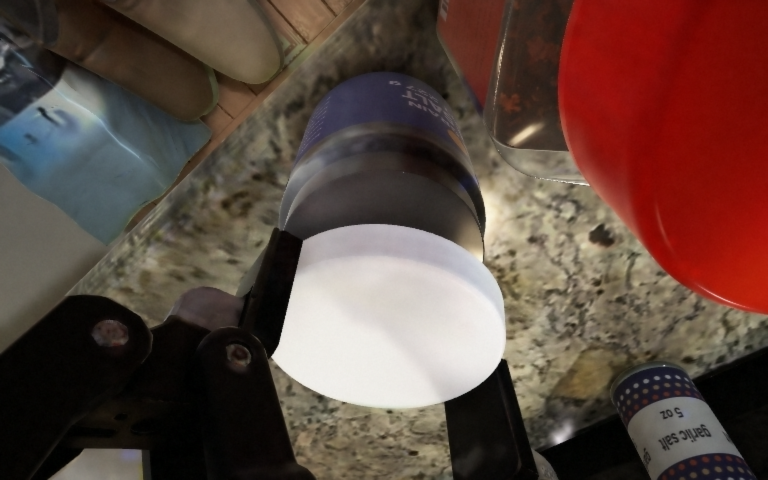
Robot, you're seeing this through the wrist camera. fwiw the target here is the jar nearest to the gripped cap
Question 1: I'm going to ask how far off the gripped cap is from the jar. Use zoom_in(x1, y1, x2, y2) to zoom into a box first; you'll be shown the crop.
zoom_in(170, 30, 590, 450)
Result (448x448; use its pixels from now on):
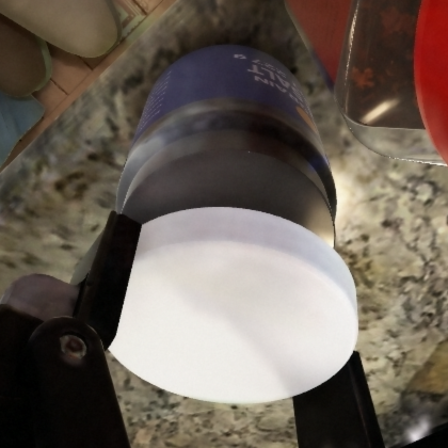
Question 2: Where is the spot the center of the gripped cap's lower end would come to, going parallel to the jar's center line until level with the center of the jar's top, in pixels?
x=227, y=279
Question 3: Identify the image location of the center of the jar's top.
x=226, y=248
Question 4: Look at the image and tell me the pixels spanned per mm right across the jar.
3.8
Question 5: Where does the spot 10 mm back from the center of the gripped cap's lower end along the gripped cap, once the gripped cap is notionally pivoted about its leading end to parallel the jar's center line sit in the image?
x=228, y=329
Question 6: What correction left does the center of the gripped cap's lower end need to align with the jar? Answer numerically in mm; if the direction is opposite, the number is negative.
0
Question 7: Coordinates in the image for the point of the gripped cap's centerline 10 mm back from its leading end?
x=223, y=332
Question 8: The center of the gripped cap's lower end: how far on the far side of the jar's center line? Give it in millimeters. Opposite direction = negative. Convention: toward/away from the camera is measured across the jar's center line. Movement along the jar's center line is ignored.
11
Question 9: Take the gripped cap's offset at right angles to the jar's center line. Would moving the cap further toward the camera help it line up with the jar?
Yes
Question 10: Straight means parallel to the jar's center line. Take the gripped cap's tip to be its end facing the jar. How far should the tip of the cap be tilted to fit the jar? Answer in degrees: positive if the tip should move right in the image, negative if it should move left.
-7°
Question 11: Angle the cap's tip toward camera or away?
away
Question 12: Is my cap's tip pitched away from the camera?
No.
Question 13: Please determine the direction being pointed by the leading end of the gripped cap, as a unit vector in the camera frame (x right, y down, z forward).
[0.10, -0.66, 0.74]
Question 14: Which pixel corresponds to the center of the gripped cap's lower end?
x=227, y=301
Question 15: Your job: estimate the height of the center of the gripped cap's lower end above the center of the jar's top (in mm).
9 mm
